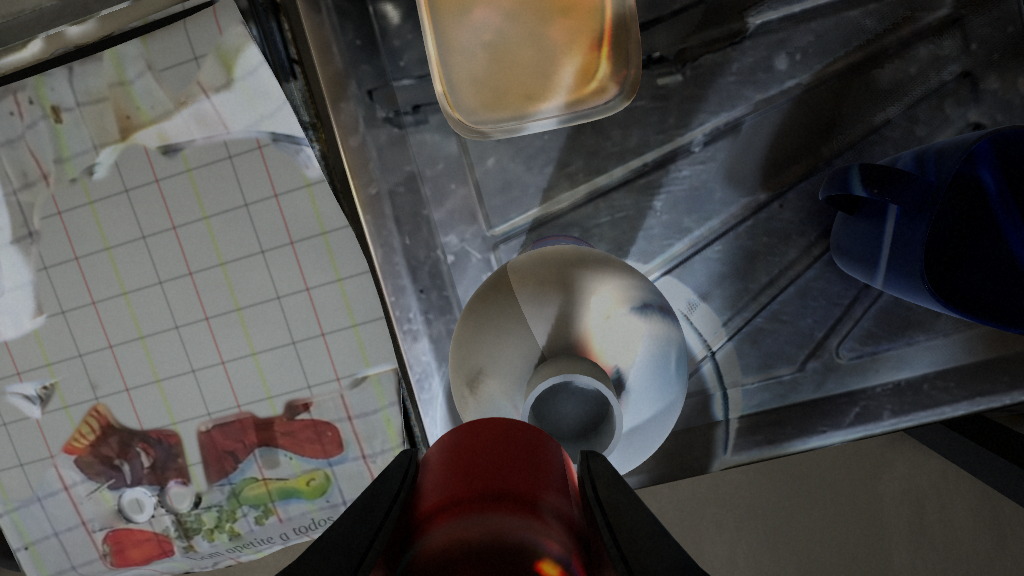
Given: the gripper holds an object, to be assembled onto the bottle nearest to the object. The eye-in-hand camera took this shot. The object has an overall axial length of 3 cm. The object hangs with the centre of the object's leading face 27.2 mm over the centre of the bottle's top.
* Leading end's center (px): [496, 487]
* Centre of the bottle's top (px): [571, 423]
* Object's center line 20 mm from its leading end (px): [494, 572]
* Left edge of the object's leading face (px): [415, 485]
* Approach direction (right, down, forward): [0.07, -0.14, 0.99]
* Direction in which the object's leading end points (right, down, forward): [-0.01, -0.22, 0.97]
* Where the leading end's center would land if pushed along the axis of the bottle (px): [509, 426]

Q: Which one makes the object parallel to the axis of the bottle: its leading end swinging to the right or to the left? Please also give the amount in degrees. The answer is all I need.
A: Right, 5 deg

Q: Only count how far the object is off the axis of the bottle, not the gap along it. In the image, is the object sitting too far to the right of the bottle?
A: No

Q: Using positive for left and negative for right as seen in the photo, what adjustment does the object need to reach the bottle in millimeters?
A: -13.7 mm

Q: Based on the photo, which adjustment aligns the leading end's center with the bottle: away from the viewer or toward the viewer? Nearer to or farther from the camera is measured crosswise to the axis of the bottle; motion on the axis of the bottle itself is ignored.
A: Toward

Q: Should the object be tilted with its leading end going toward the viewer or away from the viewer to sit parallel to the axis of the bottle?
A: Away

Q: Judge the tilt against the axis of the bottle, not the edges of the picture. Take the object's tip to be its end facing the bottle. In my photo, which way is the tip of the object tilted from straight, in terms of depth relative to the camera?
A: Toward the camera
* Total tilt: 7 deg
